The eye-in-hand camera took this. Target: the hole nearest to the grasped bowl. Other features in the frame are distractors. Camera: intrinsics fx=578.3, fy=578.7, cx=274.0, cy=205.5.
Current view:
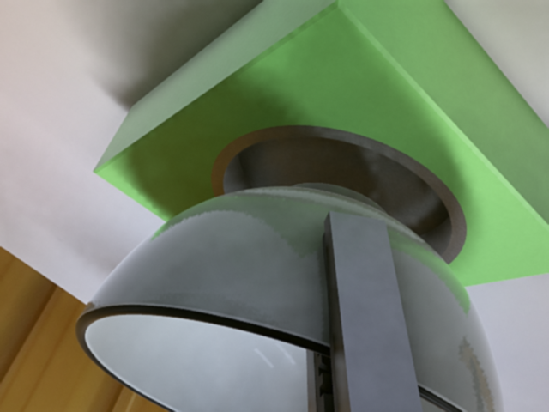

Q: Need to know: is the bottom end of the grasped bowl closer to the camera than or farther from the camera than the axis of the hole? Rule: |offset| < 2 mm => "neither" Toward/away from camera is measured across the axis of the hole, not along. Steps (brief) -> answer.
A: Leading end at (332, 221), hole at (332, 216)
Gap along the axis ≈ 1.7 mm
Pushed straight in, it lands at (333, 216)
Its miss has a component of 0.2 px farther from the camera
Scale that way ≈ 1.67 px/mm
Offset = 0.2 / 1.67 = 0.1 mm
Answer: neither
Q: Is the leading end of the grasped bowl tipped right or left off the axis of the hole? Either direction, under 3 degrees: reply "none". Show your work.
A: Leading end at (332, 221)
50 mm back along its center line: (289, 367)
If it were straight, that would be at (288, 367)
The difference has a component of 0.9 px right
At about 3.63 px/mm, that's 0.9 / 3.63 = 0.2 mm
Its rear end leans asin(0.2 / 50) = 0° that way
Answer: none
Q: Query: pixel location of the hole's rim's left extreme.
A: (223, 183)
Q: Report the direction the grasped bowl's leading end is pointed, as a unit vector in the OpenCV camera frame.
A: [0.29, -0.80, 0.53]
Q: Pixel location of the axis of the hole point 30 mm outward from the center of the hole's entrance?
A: (307, 297)
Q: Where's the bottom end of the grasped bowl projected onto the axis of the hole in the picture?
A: (330, 220)
